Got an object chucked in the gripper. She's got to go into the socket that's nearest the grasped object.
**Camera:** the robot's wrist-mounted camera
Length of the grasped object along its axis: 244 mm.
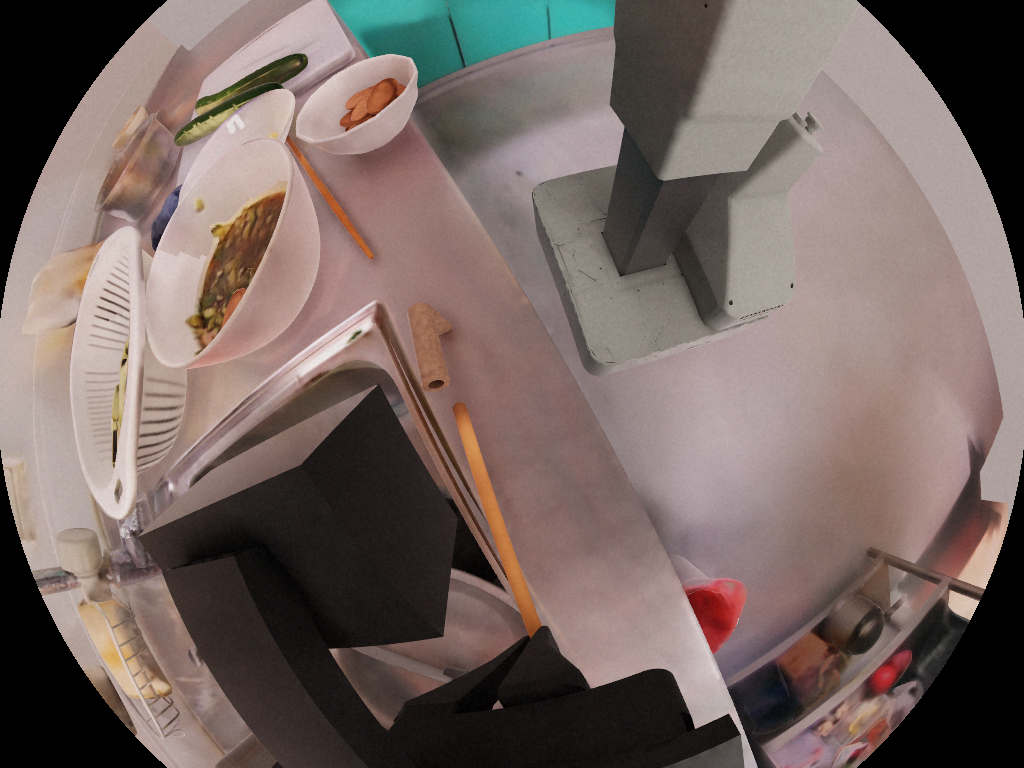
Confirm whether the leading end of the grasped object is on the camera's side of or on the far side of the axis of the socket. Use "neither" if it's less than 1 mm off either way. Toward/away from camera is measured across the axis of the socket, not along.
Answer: Far side
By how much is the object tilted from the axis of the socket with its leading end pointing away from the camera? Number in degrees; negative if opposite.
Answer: -1
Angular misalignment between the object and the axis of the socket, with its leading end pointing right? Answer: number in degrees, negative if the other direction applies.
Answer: -1
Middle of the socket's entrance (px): (436, 384)
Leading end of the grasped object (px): (458, 404)
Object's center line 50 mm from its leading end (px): (488, 500)
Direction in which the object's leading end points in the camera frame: [-0.32, -0.85, 0.42]
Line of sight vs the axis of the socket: 61°
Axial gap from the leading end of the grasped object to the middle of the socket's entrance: 7.9 mm
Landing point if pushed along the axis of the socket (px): (454, 391)
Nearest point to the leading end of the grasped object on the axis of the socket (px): (439, 398)
